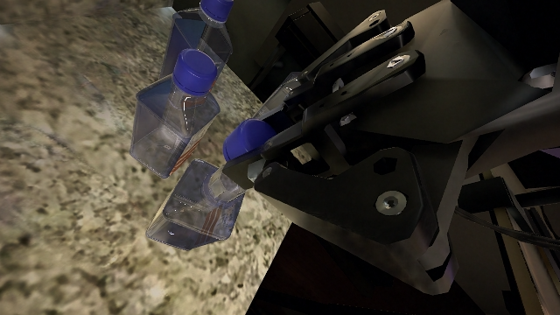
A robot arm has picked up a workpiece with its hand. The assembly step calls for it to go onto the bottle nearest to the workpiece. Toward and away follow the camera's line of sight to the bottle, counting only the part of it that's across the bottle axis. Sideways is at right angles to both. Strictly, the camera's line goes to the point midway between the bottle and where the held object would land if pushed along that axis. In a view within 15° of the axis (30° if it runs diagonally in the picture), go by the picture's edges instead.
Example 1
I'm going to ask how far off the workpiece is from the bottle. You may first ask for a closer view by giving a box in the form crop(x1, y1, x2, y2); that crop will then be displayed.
crop(180, 110, 280, 210)
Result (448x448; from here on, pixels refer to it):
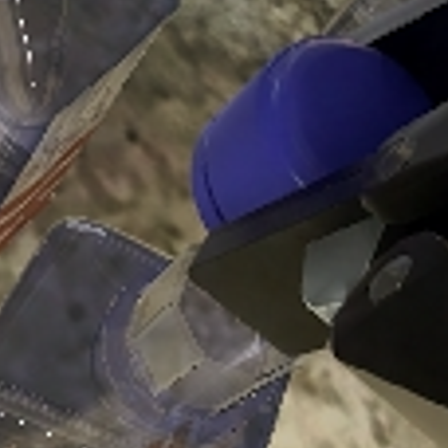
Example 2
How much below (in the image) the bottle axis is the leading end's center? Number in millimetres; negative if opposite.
-9
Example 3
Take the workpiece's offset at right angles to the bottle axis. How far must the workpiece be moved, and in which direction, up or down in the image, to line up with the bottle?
9 mm down
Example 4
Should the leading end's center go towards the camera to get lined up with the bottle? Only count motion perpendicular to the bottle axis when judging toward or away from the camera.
yes
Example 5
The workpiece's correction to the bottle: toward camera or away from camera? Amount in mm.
Toward camera, 9 mm.
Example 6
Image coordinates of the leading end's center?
[289, 192]
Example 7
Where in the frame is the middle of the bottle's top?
[250, 304]
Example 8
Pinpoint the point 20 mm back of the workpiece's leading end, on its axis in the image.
[359, 134]
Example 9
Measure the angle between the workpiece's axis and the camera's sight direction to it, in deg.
39 deg
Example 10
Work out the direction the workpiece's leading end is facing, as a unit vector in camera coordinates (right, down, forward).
[-0.61, 0.39, 0.69]
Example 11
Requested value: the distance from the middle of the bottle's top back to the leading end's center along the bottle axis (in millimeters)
14 mm
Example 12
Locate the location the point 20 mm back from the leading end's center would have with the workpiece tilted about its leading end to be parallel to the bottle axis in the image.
[355, 132]
